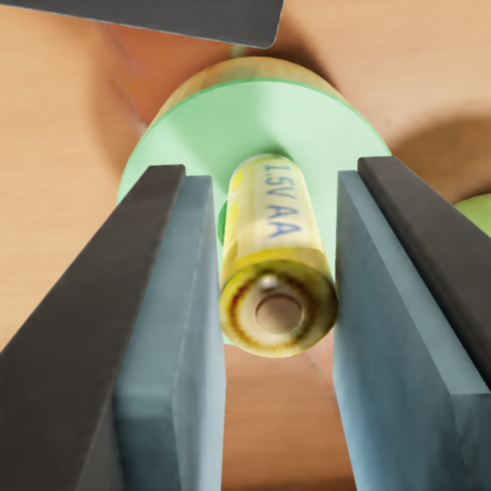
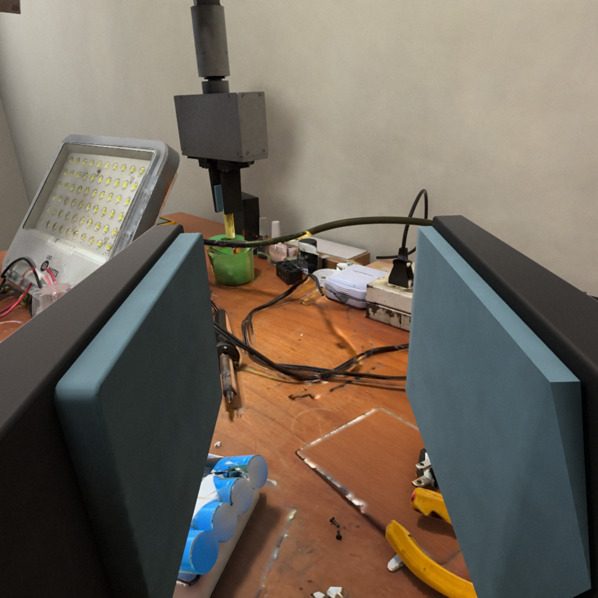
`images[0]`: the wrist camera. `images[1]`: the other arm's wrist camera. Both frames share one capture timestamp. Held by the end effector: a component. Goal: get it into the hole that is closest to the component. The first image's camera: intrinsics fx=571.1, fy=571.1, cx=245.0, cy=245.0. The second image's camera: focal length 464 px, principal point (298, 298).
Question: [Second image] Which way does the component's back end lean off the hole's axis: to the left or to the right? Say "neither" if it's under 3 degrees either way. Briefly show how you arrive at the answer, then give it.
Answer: Leading end at (230, 237)
30 mm back along its center line: (228, 218)
If it were straight, that would be at (228, 218)
The difference has a component of 0.4 px to the left
At about 0.67 px/mm, that's 0.4 / 0.67 = 0.6 mm
Its back end leans asin(0.6 / 30) = 1° that way, so its leading end points to the right
Answer: neither

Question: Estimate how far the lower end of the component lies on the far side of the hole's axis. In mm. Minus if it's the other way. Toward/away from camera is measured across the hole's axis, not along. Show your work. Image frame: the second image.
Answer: The second image: leading end at (230, 237), hole at (225, 239)
The first image: leading end at (267, 189), hole at (260, 227)
Let g be the gap along the axis, d the offset away from the second image's camera, and s the offset to the right in the second image
s ≈ 7.4 mm
In the second image it looks 2.2 mm out along the axis: 0.96 g + 0.29 d = 2.2
In the first image it looks 1.9 mm across the axis (right is positive): -0.79 d + 0.62 s = 1.9
Solving: g = 1.3 mm, d = 3.4 mm
Answer: +3.4

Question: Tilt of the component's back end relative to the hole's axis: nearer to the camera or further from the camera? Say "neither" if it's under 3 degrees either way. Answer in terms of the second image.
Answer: neither
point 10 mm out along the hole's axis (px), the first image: (262, 247)
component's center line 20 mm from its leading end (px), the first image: (271, 230)
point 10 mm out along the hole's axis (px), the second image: (225, 232)
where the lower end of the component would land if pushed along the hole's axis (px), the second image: (230, 238)
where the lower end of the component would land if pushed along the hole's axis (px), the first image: (266, 187)
